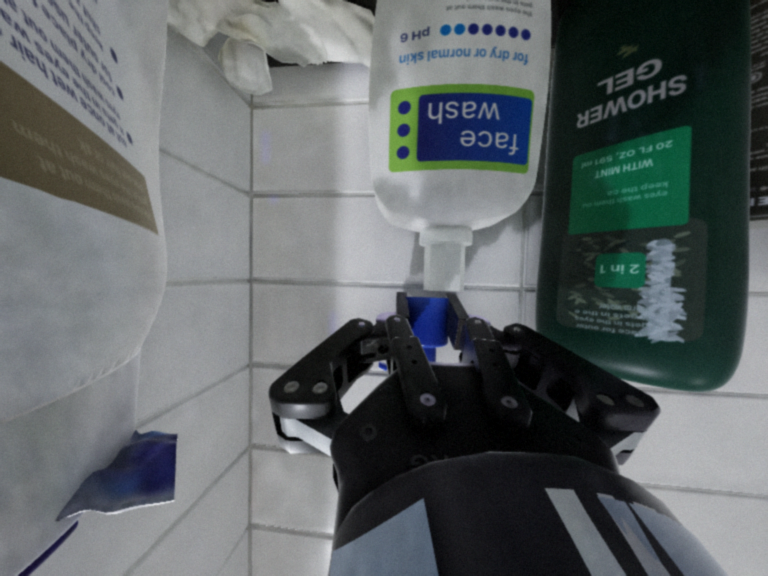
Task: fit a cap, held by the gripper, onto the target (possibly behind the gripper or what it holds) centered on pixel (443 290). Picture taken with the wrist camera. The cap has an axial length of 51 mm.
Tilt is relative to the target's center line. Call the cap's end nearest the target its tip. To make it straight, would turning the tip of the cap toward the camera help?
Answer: Yes
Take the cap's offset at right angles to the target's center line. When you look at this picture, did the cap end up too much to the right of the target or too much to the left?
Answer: left
